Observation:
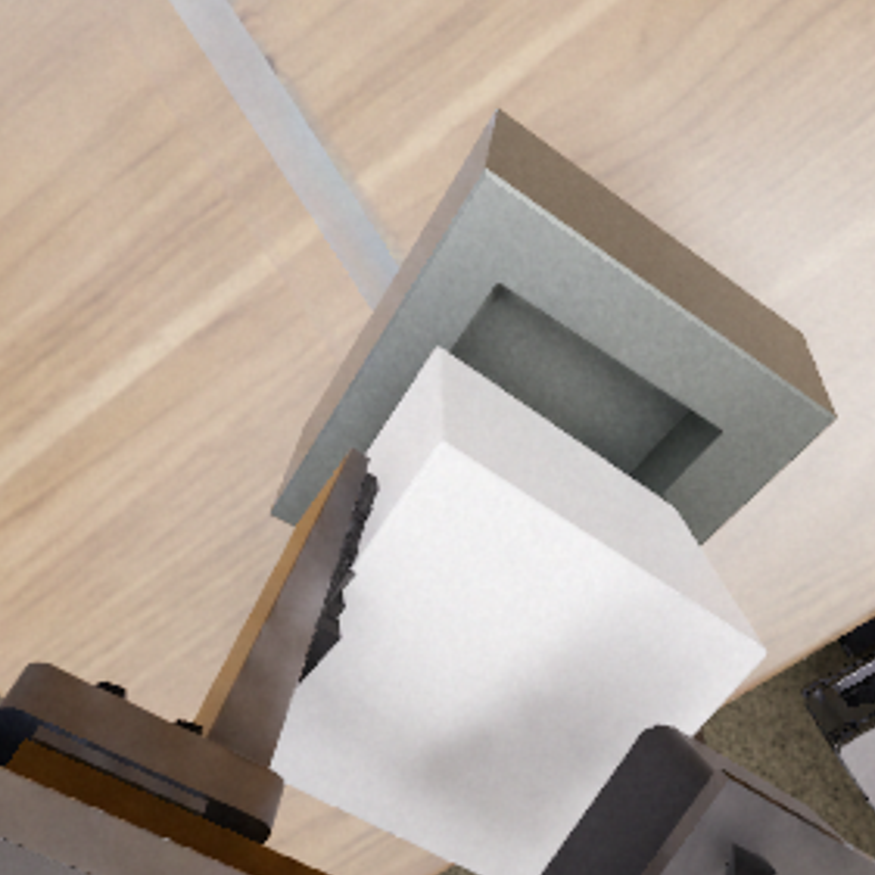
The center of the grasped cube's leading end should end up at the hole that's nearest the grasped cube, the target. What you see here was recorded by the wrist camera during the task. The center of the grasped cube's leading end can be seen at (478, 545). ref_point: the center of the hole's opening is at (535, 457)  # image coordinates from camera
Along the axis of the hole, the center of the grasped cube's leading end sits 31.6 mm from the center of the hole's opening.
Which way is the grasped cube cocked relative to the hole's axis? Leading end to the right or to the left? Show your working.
Leading end at (478, 545)
50 mm back along its center line: (491, 657)
If it were straight, that would be at (459, 713)
The difference has a component of 28.5 px to the right
At about 5.44 px/mm, that's 28.5 / 5.44 = 5.2 mm
Its tail end leans asin(5.2 / 50) = 6° that way, so its leading end points to the left
Answer: Left
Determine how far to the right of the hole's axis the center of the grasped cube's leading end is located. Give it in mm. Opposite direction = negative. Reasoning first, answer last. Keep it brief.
Leading end at (478, 545), hole at (535, 457)
Gap along the axis ≈ 31.6 mm
Pushed straight in, it lands at (487, 466)
Its miss has a component of 47.7 px to the left
Scale that way ≈ 3.96 px/mm
Offset = 47.7 / 3.96 = 12.0 mm
Answer: -12.0
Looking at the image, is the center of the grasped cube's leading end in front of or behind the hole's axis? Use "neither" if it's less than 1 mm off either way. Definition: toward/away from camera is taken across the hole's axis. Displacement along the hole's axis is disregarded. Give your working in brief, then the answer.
Leading end at (478, 545), hole at (535, 457)
Gap along the axis ≈ 31.6 mm
Pushed straight in, it lands at (487, 466)
Its miss has a component of 12.9 px away from the viewer
Scale that way ≈ 3.3 px/mm
Offset = 12.9 / 3.3 = 3.9 mm
Answer: Behind
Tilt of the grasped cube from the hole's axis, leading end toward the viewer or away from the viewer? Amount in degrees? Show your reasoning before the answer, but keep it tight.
Leading end at (478, 545)
50 mm back along its center line: (491, 657)
If it were straight, that would be at (459, 713)
The difference has a component of 49.7 px toward the viewer
At about 3.64 px/mm, that's 49.7 / 3.64 = 13.7 mm
Its tail end leans asin(13.7 / 50) = 16° that way, so its leading end points away from the viewer
Answer: Away, 16°
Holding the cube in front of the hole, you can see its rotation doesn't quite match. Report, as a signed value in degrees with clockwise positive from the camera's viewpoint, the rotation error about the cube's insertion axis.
+2 degrees
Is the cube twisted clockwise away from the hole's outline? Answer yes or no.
Yes
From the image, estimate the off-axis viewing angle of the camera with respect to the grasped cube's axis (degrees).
24°
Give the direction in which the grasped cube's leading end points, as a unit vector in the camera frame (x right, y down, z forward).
[-0.09, -0.44, 0.89]
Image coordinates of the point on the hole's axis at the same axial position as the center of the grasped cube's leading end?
(532, 536)
